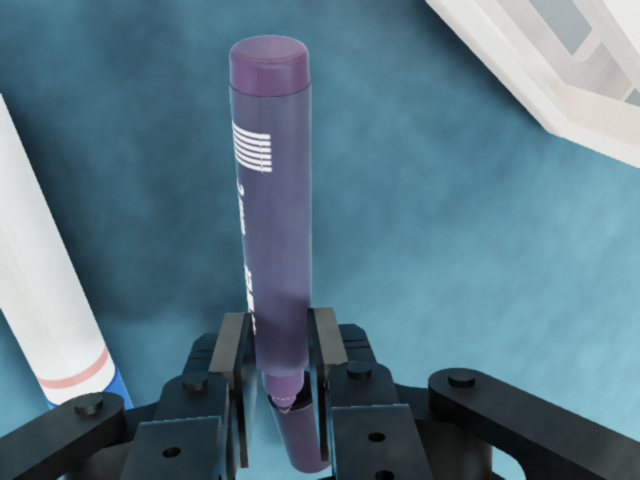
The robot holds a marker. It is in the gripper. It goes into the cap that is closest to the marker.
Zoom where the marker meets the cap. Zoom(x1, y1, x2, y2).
zoom(190, 310, 360, 480)
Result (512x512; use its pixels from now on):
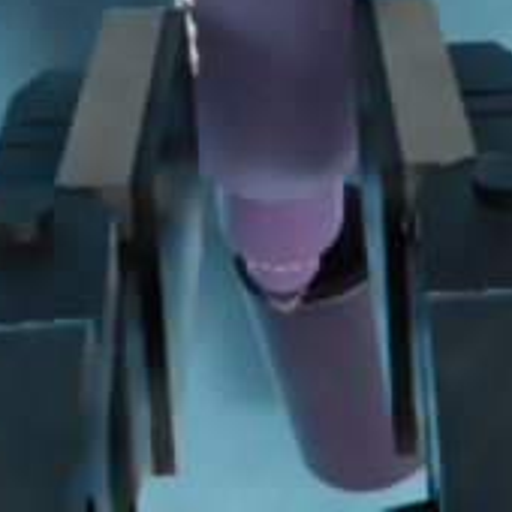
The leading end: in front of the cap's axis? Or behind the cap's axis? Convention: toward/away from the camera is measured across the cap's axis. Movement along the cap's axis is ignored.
In front
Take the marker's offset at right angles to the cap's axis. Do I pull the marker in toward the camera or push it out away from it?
Push it out away from the camera, 8.3 mm.
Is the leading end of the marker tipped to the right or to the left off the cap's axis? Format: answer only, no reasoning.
Left
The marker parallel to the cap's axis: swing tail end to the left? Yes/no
Yes
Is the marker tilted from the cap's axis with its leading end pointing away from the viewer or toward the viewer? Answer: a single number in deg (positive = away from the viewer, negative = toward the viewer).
7
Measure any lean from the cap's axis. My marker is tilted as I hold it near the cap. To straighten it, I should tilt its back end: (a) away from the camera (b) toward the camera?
a
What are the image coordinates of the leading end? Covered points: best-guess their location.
(285, 305)
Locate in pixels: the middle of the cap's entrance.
(313, 239)
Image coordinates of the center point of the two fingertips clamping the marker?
(274, 139)
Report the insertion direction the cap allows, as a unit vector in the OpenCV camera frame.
[0.18, 0.82, 0.53]
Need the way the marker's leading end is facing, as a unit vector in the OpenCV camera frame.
[-0.01, 0.80, 0.60]
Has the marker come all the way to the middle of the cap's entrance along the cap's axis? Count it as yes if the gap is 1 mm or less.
Yes
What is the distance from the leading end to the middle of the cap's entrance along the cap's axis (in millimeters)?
0.8 mm
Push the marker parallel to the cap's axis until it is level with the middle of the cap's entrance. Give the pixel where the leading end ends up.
(286, 311)
